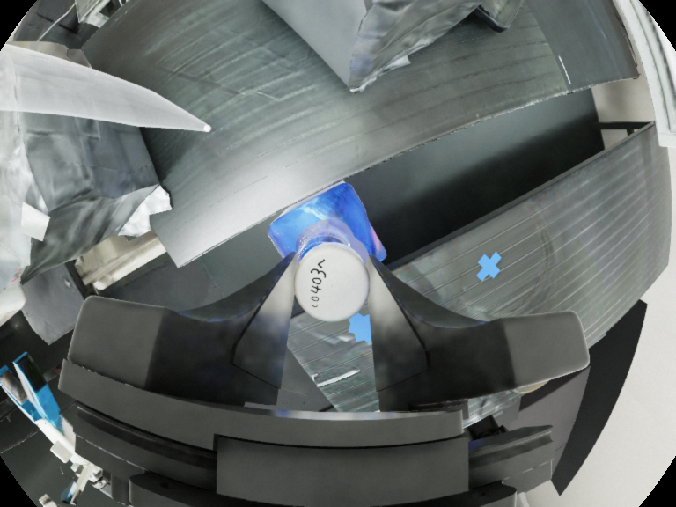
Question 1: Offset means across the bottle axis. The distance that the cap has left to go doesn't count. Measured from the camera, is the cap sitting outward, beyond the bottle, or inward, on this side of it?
Outward
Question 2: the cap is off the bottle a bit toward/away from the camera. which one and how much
away, 3.4 mm
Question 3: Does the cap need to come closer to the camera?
Yes.
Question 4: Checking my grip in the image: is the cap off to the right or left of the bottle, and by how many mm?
Right, 6.0 mm
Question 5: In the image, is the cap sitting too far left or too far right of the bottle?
Right
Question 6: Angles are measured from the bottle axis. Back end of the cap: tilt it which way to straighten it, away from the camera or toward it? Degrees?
Away from the camera, 13°
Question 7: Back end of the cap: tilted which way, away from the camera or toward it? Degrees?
Toward the camera, 13°
